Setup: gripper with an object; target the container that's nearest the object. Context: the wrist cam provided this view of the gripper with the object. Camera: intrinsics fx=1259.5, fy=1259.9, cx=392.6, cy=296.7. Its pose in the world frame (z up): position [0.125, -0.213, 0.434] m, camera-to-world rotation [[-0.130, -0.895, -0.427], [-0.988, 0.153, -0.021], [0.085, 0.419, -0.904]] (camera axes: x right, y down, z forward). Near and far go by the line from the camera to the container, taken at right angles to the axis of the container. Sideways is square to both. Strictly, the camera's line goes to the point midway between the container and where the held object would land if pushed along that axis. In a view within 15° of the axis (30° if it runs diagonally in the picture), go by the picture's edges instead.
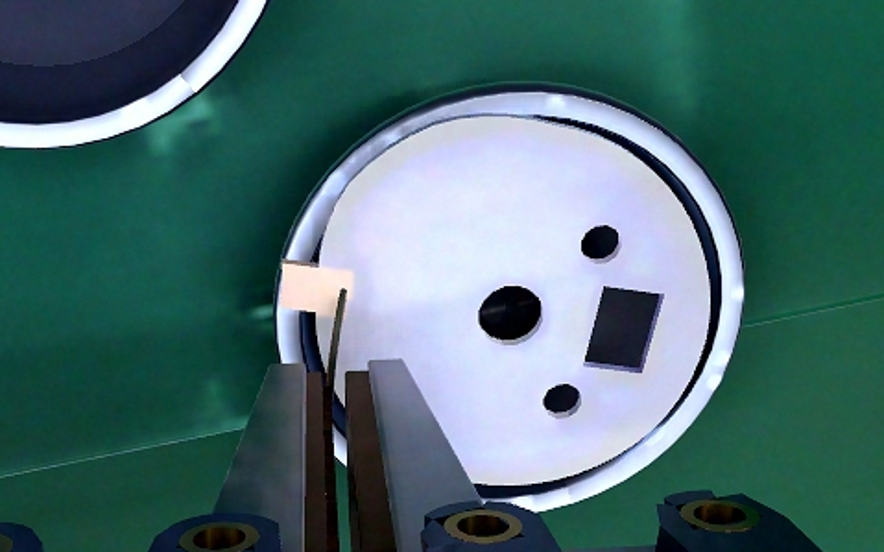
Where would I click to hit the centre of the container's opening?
[512, 320]

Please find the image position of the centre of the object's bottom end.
[494, 311]

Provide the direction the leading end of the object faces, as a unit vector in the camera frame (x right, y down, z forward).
[-0.07, -0.41, 0.91]

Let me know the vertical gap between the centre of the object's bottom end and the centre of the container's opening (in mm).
3.6 mm

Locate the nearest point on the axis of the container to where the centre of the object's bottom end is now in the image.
[517, 331]

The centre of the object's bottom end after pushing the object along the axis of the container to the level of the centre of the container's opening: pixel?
[489, 300]

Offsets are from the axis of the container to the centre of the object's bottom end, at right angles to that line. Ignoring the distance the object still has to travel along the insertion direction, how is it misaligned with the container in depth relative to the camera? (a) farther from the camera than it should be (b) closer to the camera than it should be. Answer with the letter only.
b

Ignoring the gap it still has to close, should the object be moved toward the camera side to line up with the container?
No

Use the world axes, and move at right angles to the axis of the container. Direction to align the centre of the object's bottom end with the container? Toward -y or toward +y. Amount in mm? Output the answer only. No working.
-y, 2.9 mm

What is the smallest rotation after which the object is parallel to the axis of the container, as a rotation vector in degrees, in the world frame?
[1, -1, 0]

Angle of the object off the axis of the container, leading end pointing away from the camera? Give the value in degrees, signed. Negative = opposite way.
1

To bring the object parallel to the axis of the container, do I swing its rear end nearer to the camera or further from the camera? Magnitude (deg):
Further, 1°

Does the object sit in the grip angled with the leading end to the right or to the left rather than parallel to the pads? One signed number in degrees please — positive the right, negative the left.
0

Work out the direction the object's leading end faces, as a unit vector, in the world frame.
[-0.02, -0.01, -1.00]

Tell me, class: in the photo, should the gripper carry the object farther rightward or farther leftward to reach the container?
It should carry it farther rightward.

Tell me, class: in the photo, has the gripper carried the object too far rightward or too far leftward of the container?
It has carried it too far leftward.
